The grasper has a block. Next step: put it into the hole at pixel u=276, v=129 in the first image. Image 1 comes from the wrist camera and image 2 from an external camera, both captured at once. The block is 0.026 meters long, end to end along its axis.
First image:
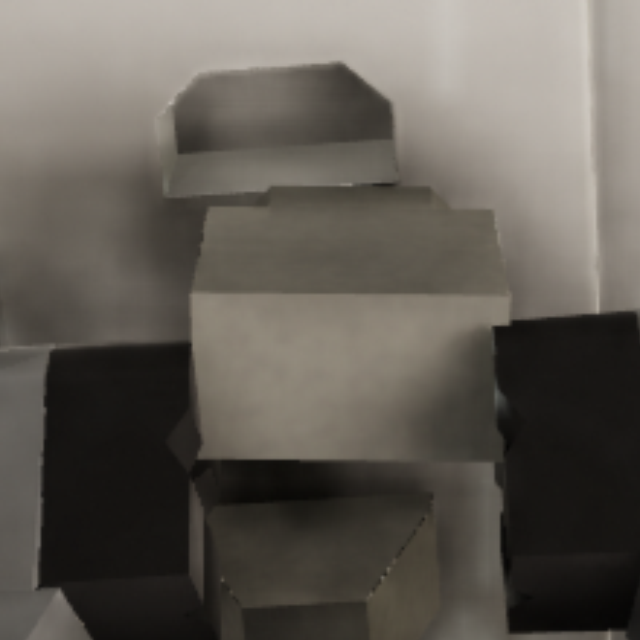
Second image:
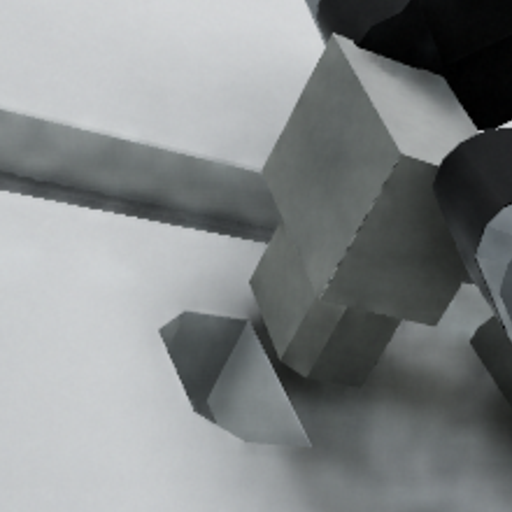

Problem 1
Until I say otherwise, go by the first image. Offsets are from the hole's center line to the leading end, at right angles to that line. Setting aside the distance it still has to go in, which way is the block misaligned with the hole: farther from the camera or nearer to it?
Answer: Farther
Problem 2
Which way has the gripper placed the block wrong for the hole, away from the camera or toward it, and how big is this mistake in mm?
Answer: Away from the camera, 7.4 mm.
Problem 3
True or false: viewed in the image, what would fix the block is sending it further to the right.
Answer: False
